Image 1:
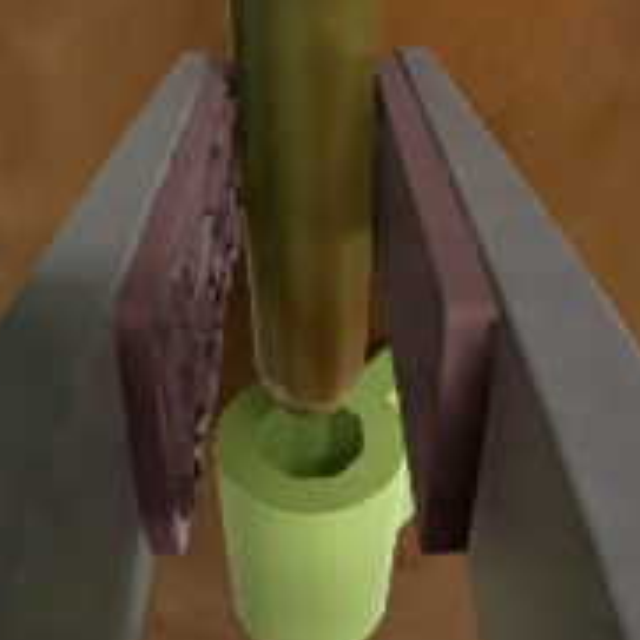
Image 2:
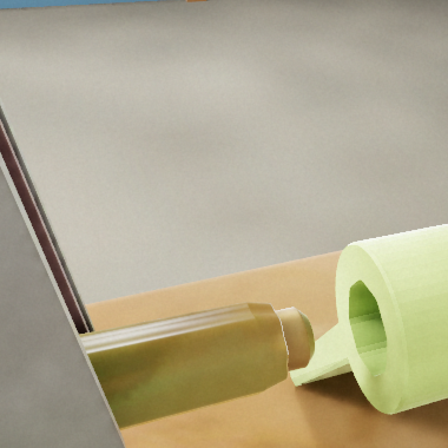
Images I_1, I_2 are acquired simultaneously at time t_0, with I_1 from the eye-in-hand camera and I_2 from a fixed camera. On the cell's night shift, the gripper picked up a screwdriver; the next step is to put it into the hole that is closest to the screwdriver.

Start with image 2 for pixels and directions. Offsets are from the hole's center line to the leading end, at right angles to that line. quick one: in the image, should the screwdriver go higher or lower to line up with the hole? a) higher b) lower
b
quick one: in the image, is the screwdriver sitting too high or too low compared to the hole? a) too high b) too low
a
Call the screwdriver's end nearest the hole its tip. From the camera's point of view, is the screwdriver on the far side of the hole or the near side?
The near side
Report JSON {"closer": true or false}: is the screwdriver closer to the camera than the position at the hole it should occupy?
{"closer": true}
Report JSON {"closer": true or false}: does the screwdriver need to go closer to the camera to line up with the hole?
{"closer": false}
